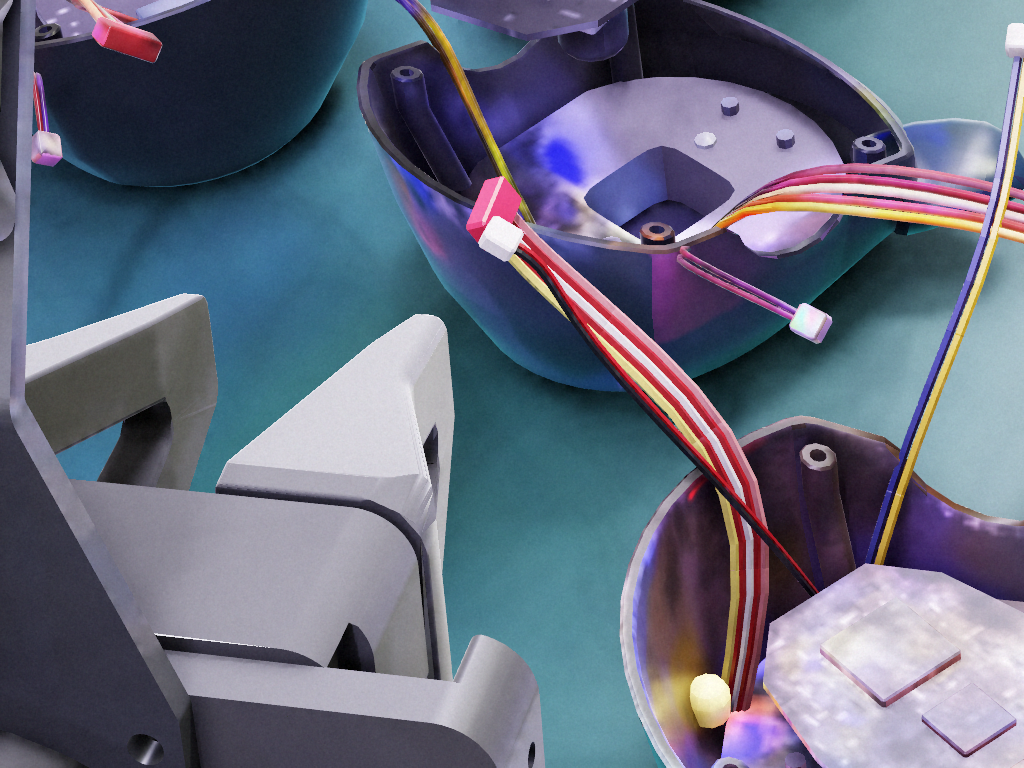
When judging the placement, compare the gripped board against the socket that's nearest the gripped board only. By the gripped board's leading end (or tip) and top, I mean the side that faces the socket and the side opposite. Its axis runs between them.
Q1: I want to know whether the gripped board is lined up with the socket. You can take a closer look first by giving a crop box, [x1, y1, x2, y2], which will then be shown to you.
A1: [460, 0, 830, 370]
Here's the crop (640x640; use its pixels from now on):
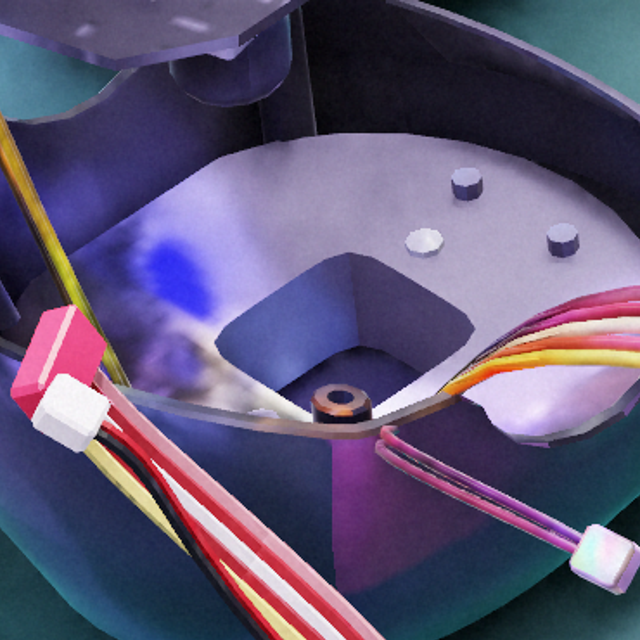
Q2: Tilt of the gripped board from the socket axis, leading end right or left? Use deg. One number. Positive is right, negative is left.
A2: -2
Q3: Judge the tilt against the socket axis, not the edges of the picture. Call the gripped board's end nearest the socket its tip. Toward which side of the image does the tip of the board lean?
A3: Left
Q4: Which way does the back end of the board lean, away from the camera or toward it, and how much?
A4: Away from the camera, 2 degrees.
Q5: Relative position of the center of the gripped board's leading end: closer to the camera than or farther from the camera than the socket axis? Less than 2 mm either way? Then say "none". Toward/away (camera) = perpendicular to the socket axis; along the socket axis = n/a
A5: farther
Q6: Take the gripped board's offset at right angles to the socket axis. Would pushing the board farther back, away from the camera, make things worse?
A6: Yes
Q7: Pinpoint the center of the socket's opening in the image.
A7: [344, 336]
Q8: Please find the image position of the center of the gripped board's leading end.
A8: [231, 76]
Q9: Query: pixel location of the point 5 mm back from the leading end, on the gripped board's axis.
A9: [228, 34]
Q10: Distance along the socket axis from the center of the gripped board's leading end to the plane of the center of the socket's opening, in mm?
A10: 30.1 mm
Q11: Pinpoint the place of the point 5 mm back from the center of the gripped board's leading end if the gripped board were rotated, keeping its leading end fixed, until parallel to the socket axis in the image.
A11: [226, 36]
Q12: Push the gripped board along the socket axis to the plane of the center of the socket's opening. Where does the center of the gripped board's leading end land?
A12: [262, 312]
